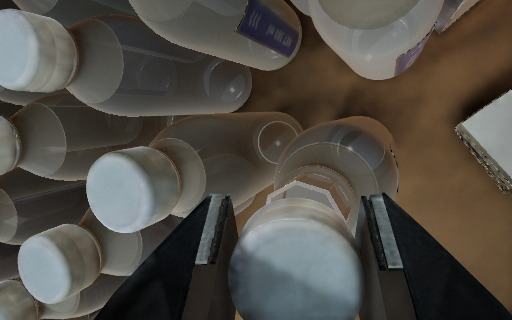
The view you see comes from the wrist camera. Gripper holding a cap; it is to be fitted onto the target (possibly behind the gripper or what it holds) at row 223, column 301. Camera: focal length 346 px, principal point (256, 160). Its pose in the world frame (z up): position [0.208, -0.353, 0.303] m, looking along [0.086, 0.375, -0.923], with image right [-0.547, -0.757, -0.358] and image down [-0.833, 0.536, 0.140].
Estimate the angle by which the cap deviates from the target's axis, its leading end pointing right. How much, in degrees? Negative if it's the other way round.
-14
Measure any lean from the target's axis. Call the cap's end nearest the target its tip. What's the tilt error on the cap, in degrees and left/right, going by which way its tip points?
14° left
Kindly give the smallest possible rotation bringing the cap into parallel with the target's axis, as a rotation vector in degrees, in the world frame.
[-12, 8, 0]
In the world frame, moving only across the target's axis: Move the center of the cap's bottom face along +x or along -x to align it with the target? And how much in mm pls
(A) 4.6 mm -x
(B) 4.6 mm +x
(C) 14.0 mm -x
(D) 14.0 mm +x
B
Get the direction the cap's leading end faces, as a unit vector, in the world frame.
[0.13, 0.20, -0.97]
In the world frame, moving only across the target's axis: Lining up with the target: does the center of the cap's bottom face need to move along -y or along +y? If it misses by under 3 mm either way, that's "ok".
ok
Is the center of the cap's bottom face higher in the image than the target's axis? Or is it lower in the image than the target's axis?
Lower
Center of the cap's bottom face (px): (296, 254)
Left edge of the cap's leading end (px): (237, 250)
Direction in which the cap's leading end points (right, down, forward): [0.13, -0.14, 0.98]
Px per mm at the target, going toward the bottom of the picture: 3.1
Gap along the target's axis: 13.0 mm
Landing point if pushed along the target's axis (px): (306, 237)
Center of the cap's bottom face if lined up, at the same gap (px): (290, 237)
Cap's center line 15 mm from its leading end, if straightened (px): (280, 279)
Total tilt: 14°
